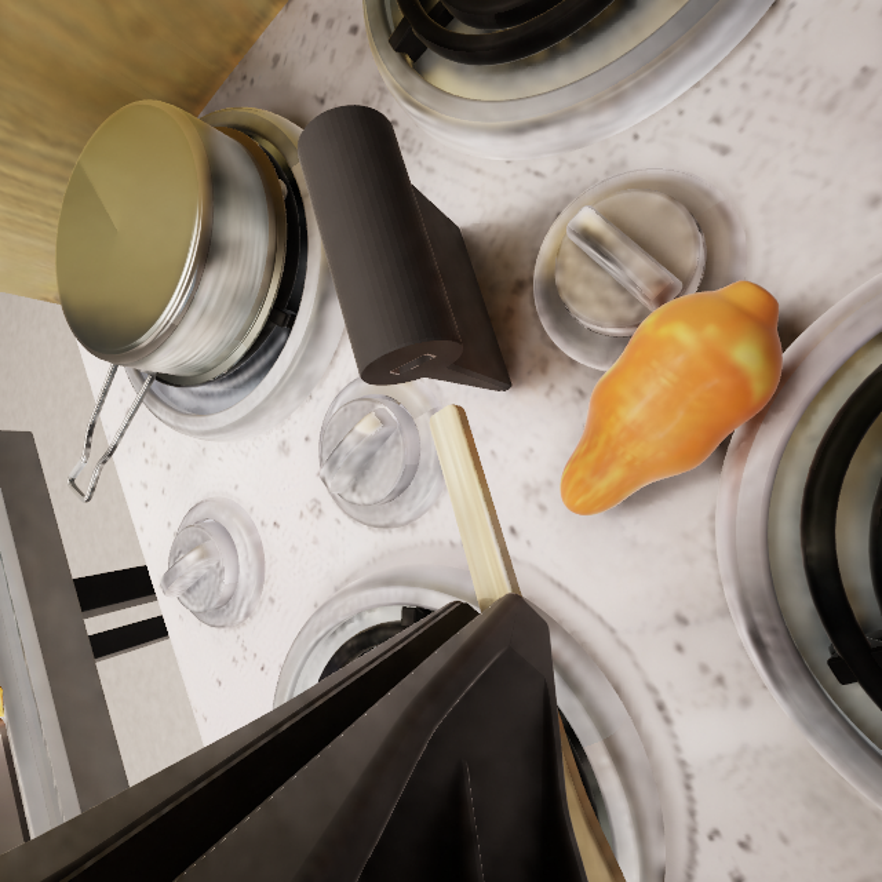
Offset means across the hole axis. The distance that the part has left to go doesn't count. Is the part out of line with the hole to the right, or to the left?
right
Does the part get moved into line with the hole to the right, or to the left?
left
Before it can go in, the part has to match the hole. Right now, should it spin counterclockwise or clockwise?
clockwise
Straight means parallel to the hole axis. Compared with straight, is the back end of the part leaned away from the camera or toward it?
Toward the camera
